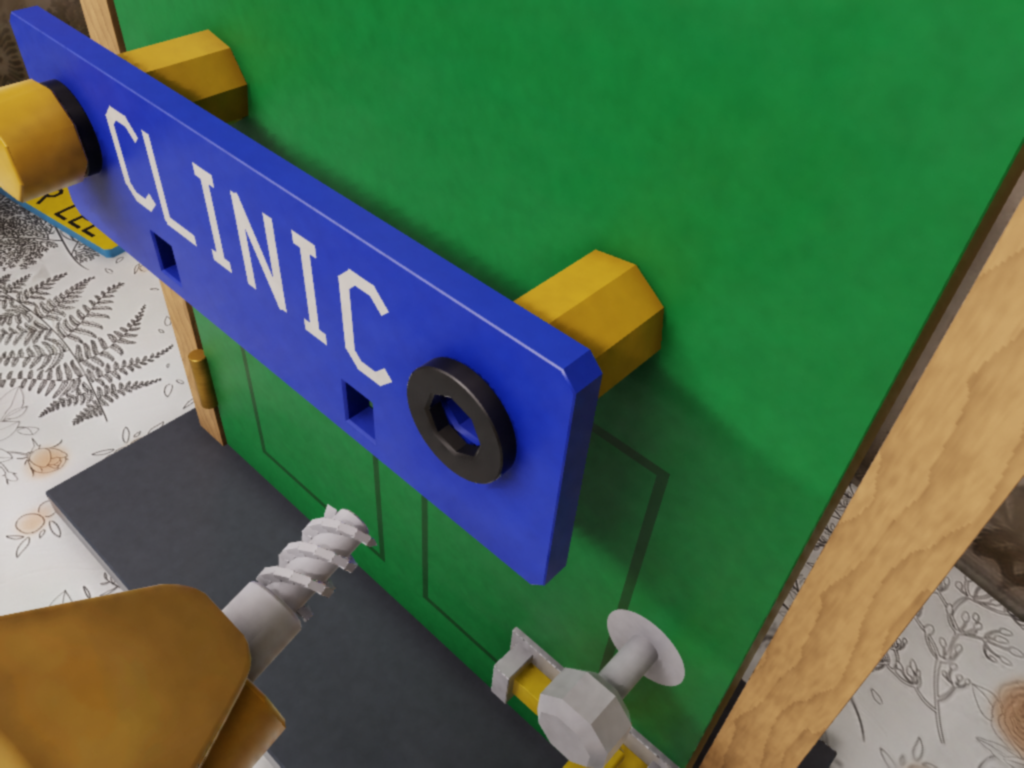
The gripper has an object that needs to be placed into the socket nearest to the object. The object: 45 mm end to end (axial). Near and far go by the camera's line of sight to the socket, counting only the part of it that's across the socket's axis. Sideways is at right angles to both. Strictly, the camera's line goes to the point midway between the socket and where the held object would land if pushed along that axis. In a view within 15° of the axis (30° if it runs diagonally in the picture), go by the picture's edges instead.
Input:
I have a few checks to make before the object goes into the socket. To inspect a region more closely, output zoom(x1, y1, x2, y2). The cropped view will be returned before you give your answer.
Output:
zoom(110, 310, 490, 690)
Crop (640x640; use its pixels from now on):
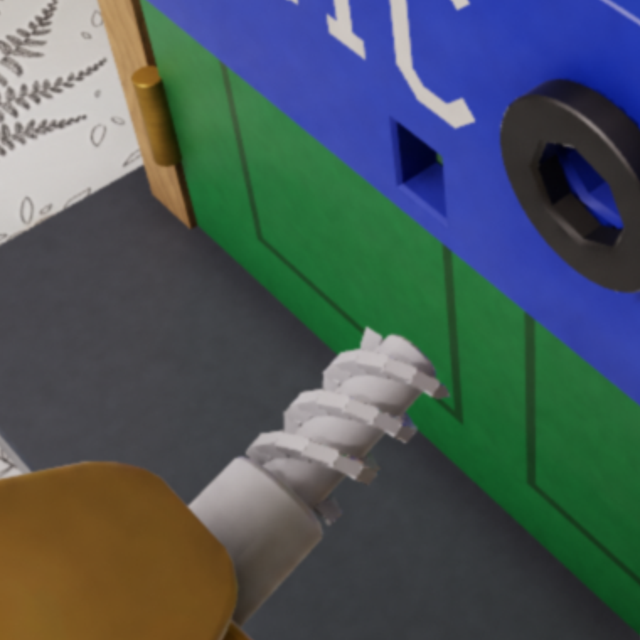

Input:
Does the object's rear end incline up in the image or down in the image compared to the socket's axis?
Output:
down

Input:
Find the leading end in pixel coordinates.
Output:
[413, 355]

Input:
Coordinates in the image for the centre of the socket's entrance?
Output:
[576, 197]

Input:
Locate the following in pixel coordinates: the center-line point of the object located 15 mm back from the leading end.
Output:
[299, 476]

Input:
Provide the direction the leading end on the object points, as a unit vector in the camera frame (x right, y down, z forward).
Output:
[0.59, -0.64, 0.50]

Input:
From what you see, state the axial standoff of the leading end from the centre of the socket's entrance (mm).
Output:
24.2

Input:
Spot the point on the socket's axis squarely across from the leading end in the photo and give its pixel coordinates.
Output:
[393, 327]

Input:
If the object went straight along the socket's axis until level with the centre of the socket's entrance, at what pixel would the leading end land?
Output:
[595, 222]

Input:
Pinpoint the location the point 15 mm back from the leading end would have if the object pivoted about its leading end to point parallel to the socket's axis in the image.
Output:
[281, 452]

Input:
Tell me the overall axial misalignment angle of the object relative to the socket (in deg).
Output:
11
